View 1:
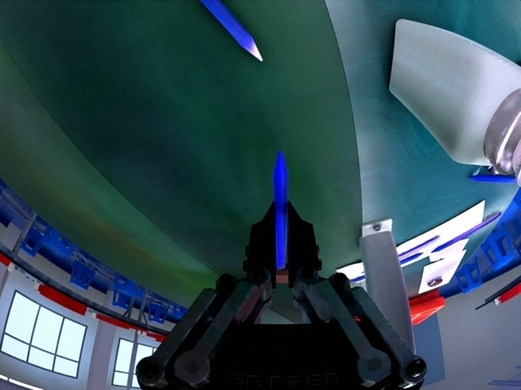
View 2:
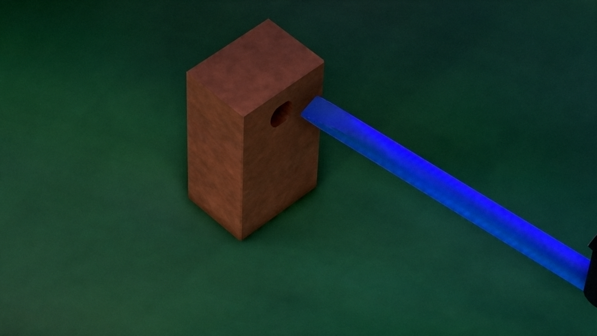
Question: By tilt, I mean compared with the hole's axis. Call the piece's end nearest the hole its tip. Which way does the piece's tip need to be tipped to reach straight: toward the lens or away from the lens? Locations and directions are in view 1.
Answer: Toward the lens, by 2°.
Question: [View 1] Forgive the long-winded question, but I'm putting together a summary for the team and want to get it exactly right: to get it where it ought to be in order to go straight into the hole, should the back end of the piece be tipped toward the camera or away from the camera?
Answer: Away
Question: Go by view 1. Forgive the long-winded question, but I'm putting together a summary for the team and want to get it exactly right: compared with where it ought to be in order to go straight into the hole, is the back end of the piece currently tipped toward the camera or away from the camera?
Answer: Toward
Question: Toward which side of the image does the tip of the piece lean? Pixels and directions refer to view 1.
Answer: Right
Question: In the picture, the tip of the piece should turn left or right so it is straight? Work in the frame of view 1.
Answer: left
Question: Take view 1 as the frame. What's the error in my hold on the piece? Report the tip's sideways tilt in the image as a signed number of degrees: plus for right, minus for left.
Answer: 6°
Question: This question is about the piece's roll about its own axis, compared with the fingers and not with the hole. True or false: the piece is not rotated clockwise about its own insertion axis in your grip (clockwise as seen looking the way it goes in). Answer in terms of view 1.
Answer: True
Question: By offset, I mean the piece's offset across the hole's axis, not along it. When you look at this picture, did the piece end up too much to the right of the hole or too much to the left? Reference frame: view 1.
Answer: left
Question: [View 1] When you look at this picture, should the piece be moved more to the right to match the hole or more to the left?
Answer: right
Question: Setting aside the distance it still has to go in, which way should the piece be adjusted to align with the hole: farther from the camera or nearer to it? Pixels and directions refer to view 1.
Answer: Farther
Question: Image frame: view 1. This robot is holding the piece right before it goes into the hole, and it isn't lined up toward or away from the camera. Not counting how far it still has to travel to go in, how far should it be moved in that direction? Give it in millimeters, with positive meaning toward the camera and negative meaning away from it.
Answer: -7.2 mm
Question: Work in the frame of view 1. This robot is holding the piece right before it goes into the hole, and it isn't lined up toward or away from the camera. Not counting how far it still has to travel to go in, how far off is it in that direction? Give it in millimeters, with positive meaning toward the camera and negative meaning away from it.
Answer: +7.2 mm
